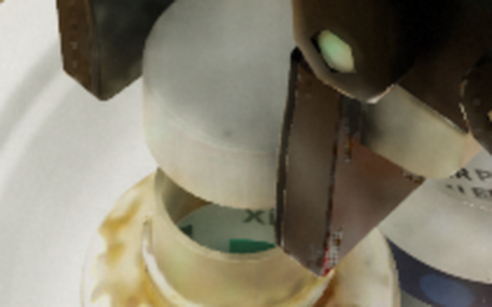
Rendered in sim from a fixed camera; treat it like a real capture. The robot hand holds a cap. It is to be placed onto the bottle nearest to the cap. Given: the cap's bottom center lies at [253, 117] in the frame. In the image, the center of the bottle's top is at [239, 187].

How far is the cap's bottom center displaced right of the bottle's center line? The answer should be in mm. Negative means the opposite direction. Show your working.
Bottom at [253, 117], bottle at [239, 187]
Gap along the axis ≈ 9.7 mm
Pushed straight on, it lands at [252, 165]
Its miss has a component of 12.6 px right
Scale that way ≈ 8.11 px/mm
Offset = 12.6 / 8.11 = 1.6 mm
Answer: 1.6

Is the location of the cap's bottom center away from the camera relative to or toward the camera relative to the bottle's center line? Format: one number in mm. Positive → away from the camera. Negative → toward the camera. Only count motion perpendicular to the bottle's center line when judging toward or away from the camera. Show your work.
Bottom at [253, 117], bottle at [239, 187]
Gap along the axis ≈ 9.7 mm
Pushed straight on, it lands at [252, 165]
Its miss has a component of 22.6 px away from the camera
Scale that way ≈ 6.62 px/mm
Offset = 22.6 / 6.62 = 3.4 mm
Answer: 3.4

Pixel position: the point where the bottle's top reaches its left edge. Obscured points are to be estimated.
[151, 184]

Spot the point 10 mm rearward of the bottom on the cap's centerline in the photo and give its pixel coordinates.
[255, 64]

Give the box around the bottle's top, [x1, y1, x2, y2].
[153, 118, 326, 262]

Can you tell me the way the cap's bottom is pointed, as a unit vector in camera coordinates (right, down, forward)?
[0.03, 0.68, 0.73]

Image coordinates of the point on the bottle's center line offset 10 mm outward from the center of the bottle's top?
[240, 137]
